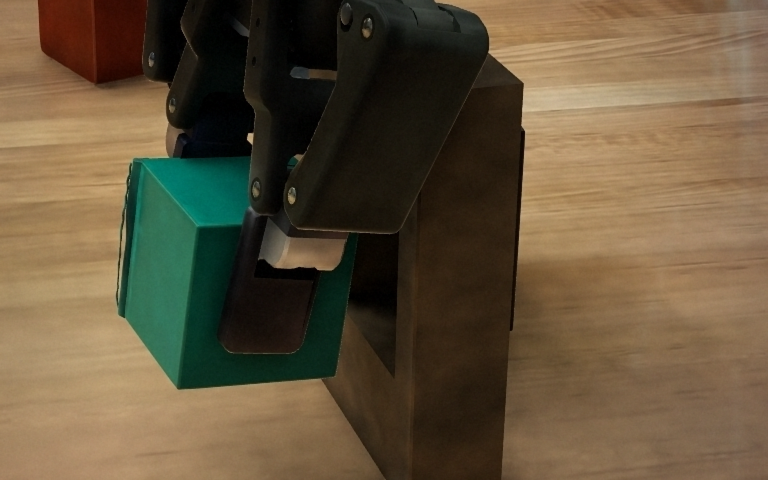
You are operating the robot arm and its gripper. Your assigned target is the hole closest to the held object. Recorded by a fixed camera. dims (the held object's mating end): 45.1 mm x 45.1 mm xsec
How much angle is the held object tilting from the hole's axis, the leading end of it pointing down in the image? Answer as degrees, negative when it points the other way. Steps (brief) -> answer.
Leading end at [314, 263]
30 mm back along its center line: [208, 269]
If it were straight, that would be at [203, 277]
The difference has a component of 8.1 px up in the image
At about 3.88 px/mm, that's 8.1 / 3.88 = 2.1 mm
Its back end leans asin(2.1 / 30) = 4° that way, so its leading end points down in the image
So: 4
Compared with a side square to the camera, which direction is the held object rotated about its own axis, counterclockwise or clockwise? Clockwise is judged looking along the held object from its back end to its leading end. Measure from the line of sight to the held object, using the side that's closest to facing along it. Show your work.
Across its leading end, its midline runs from [302, 339] to [325, 184]
Square to the camera, that would run from [318, 348] to [309, 178]
So it's rolled about 26° clockwise
So: Clockwise
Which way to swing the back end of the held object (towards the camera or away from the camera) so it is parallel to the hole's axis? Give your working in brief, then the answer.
If it were straight, the held object would be seen about 74° from end-on
It's seen about 65° from end-on
Its back end leans 74 - 65 = 9° towards the camera, so its leading end points away from the camera
So: Away
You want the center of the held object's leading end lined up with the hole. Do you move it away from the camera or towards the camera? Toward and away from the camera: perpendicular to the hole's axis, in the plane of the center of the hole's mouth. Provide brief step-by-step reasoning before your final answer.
Leading end at [314, 263], hole at [367, 259]
Gap along the axis ≈ 13.9 mm
Pushed straight in, it lands at [364, 257]
Its miss has a component of 2.8 px away from the camera
Scale that way ≈ 1.12 px/mm
Offset = 2.8 / 1.12 = 2.5 mm
So: Towards
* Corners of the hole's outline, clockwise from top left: [340, 144], [399, 213], [394, 380], [338, 301]
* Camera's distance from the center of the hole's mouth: 51.1 cm
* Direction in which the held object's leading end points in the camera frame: [0.89, -0.04, 0.45]
